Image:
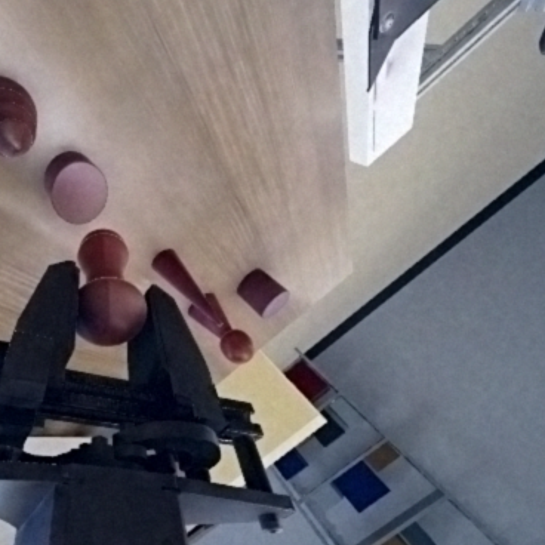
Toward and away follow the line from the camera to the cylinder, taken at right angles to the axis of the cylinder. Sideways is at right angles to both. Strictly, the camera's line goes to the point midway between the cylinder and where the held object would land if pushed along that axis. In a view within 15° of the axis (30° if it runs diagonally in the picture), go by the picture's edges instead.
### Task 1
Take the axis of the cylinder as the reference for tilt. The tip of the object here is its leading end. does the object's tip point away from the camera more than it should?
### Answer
yes

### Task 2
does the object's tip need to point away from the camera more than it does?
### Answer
no

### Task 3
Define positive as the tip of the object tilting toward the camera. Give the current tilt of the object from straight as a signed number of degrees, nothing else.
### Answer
-16

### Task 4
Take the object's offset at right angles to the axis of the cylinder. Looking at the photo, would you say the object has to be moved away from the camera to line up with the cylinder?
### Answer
No

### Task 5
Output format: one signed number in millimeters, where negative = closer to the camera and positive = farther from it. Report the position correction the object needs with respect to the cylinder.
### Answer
-9.7

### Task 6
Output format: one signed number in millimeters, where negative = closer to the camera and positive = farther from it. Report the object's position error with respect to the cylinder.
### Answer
9.7

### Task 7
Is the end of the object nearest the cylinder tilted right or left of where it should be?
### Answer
right

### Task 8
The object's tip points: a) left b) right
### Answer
b

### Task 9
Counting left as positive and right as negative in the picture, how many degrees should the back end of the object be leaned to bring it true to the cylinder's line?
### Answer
-14°

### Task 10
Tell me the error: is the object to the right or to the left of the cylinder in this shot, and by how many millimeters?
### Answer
To the left, 6.7 millimeters
